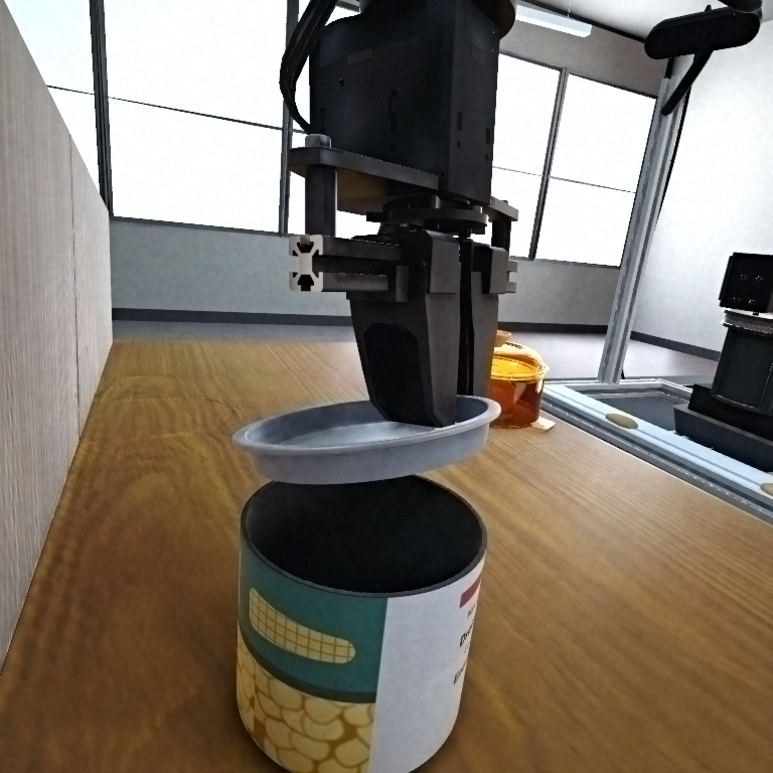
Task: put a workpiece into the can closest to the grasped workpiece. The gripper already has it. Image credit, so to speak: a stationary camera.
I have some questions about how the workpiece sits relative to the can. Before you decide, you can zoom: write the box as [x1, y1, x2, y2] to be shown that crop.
[140, 320, 520, 700]
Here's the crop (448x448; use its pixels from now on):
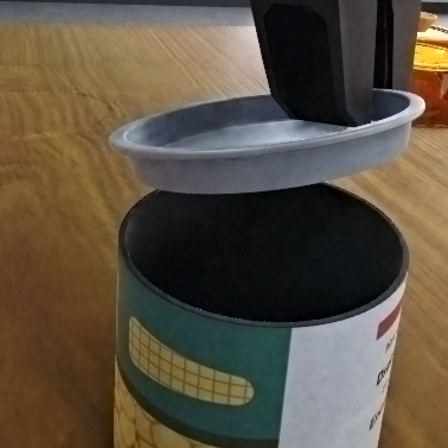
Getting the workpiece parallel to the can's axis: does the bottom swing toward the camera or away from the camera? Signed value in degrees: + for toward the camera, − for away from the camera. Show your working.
If it were straight, the workpiece would be seen about 67° from end-on
It's seen about 77° from end-on
Its back end leans 77 - 67 = 10° away from the camera, so its bottom points toward the camera
Answer: -10
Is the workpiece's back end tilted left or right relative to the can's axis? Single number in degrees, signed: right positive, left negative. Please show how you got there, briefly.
Bottom at (272, 151)
10 mm back along its center line: (266, 106)
If it were straight, that would be at (276, 108)
The difference has a component of 9.6 px left
At about 4.64 px/mm, that's 9.6 / 4.64 = 2.1 mm
Its back end leans asin(2.1 / 10) = 12° that way, so its bottom points right
Answer: -12
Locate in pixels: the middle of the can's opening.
(266, 231)
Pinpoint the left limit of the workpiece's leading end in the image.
(137, 166)
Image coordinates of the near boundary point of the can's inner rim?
(257, 321)
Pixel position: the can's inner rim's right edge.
(401, 244)
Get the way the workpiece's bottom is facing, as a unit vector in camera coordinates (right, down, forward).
[0.11, 0.99, 0.11]
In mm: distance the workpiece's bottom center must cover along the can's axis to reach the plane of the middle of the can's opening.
19.6 mm
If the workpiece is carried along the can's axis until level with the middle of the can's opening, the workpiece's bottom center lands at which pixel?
(264, 231)
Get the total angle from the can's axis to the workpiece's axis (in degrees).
15
